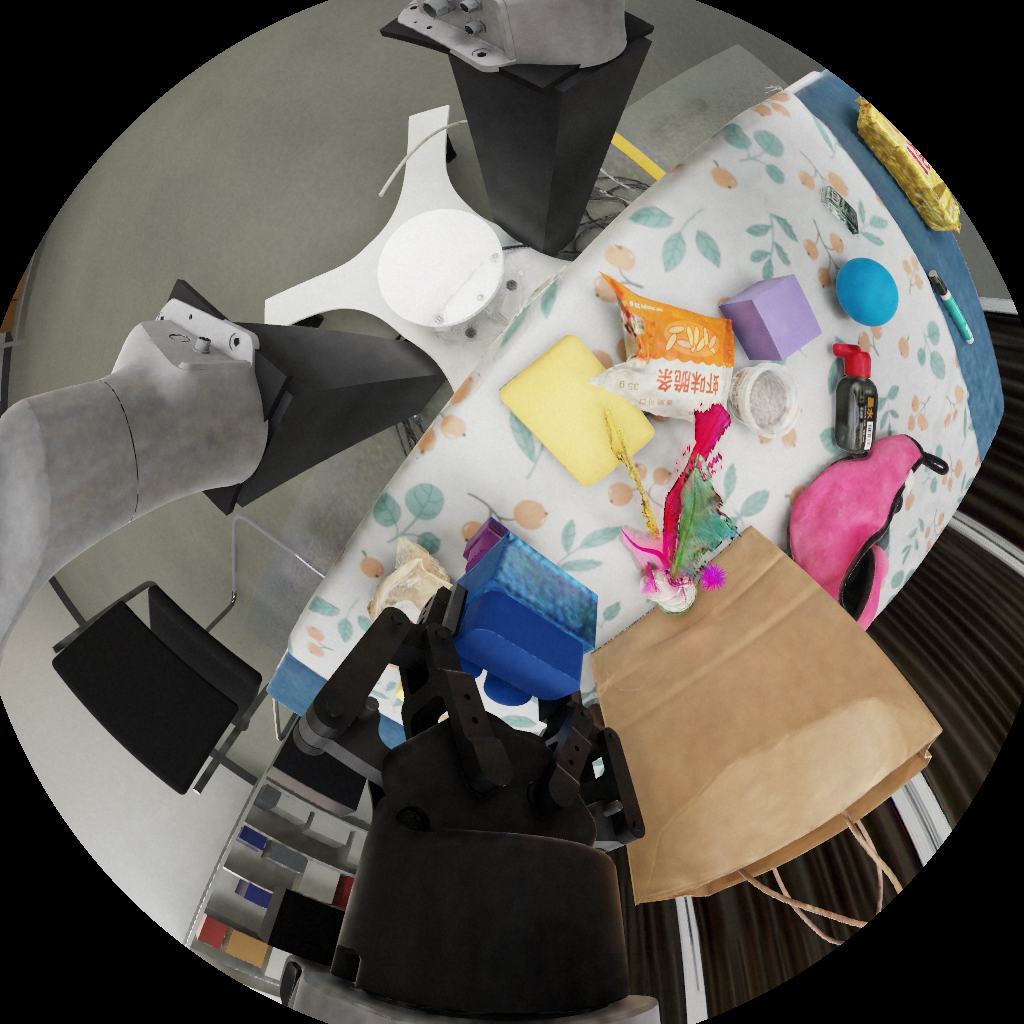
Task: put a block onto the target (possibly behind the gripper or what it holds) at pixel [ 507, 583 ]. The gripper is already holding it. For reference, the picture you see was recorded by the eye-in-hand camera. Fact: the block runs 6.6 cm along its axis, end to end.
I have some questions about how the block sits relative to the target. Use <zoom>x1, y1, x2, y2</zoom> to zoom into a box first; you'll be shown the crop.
<zoom>380, 460, 660, 740</zoom>
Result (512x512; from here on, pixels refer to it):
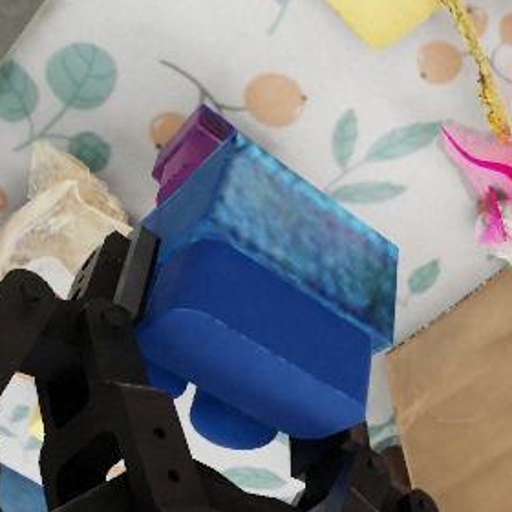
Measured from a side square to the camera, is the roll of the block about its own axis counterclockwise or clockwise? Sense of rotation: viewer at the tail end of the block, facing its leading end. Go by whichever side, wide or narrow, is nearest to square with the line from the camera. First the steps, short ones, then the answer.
Across its leading end, its midline runs from (175, 188) to (331, 293)
Square to the camera, that would run from (160, 218) to (354, 267)
So it's rolled about 28° clockwise
Final answer: clockwise
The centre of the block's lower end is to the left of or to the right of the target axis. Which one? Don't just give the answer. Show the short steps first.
Leading end at (257, 244), target at (233, 226)
Gap along the axis ≈ 34.1 mm
Pushed straight on, it lands at (259, 189)
Its miss has a component of 23.4 px right
Scale that way ≈ 2.8 px/mm
Offset = 23.4 / 2.8 = 8.4 mm
Final answer: right
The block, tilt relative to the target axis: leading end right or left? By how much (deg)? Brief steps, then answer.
Leading end at (257, 244)
50 mm back along its center line: (221, 378)
If it were straight, that would be at (252, 356)
The difference has a component of 29.0 px left
At about 3.95 px/mm, that's 29.0 / 3.95 = 7.3 mm
Its tail end leans asin(7.3 / 50) = 8° that way, so its leading end points right
Final answer: 8° right
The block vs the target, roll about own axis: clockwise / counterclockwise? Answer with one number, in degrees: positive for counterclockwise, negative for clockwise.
+1
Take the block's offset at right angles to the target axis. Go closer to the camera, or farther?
Farther.
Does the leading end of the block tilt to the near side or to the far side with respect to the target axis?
near side
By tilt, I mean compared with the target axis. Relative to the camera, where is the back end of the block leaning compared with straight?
Away from the camera
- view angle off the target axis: 33°
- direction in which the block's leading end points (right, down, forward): [0.20, -0.55, 0.81]
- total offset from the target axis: 18.1 mm
